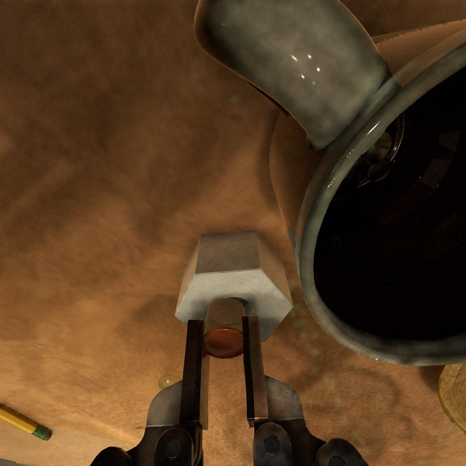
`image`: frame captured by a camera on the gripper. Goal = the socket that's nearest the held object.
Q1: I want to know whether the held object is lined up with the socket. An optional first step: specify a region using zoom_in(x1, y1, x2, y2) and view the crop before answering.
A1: zoom_in(180, 260, 280, 360)
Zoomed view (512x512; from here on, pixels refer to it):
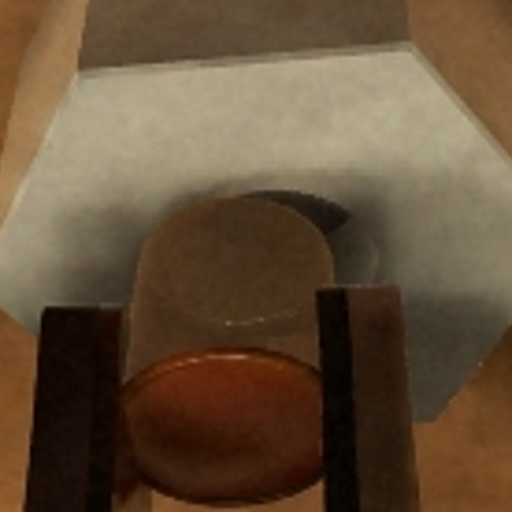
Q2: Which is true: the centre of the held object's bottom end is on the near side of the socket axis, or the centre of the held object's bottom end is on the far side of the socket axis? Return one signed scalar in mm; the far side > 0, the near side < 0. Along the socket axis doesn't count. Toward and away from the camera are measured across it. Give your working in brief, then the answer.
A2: Leading end at [235, 260], socket at [273, 266]
Gap along the axis ≈ 1.6 mm
Pushed straight in, it lands at [236, 247]
Its miss has a component of 18.8 px to the near side
Scale that way ≈ 7.42 px/mm
Offset = 18.8 / 7.42 = 2.5 mm
Answer: -2.5
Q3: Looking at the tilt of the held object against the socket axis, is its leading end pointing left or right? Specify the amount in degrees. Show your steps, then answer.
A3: Leading end at [235, 260]
10 mm back along its center line: [232, 349]
If it were straight, that would be at [234, 347]
The difference has a component of 1.2 px left
At about 11.34 px/mm, that's 1.2 / 11.34 = 0.1 mm
Its back end leans asin(0.1 / 10) = 1° that way, so its leading end points right
Answer: 1 degree right
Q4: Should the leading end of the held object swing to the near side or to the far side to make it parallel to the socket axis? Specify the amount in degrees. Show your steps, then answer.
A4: Leading end at [235, 260]
10 mm back along its center line: [232, 349]
If it were straight, that would be at [234, 347]
The difference has a component of 1.1 px to the far side
At about 7.65 px/mm, that's 1.1 / 7.65 = 0.1 mm
Its back end leans asin(0.1 / 10) = 1° that way, so its leading end points to the near side
Answer: 1 degree to the far side
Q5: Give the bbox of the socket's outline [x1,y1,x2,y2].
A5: [169, 190, 376, 336]
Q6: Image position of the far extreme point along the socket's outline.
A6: [272, 337]
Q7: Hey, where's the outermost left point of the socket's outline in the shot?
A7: [168, 266]
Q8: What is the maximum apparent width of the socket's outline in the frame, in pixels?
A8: 207
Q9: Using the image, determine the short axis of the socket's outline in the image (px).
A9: 145
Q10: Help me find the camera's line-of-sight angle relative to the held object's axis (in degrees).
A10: 48
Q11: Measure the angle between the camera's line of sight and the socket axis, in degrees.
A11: 48
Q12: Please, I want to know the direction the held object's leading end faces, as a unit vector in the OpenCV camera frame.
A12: [0.00, -0.54, 0.84]
